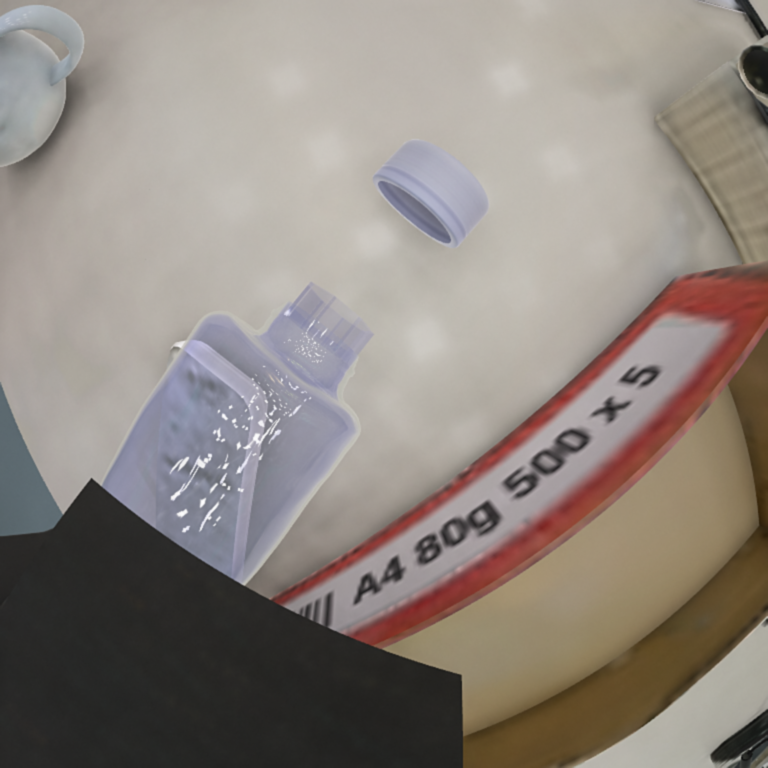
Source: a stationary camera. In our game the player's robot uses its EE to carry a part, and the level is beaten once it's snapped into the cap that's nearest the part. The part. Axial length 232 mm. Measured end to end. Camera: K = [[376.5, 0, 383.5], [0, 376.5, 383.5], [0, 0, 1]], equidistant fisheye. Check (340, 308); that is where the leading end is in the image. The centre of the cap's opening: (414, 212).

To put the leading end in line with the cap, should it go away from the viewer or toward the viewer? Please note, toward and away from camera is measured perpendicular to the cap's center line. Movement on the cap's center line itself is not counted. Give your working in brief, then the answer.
Leading end at (340, 308), cap at (414, 212)
Gap along the axis ≈ 34.6 mm
Pushed straight in, it lands at (415, 218)
Its miss has a component of 4.3 px away from the viewer
Scale that way ≈ 0.73 px/mm
Offset = 4.3 / 0.73 = 5.9 mm
So: toward
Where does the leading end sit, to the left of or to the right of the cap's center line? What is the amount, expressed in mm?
right, 1.4 mm
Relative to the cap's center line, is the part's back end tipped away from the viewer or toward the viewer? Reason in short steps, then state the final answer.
If it were straight, the part would be seen about 96° from end-on
It's seen about 82° from end-on
Its back end leans 96 - 82 = 14° toward the viewer, so its leading end points away from the viewer
So: toward
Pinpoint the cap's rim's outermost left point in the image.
(377, 182)
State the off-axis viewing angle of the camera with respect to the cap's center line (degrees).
77 degrees
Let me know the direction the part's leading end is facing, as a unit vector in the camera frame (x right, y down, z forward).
[0.62, -0.79, 0.06]
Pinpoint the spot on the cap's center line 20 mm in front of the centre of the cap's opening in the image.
(368, 266)
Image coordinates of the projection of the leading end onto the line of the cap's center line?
(334, 306)
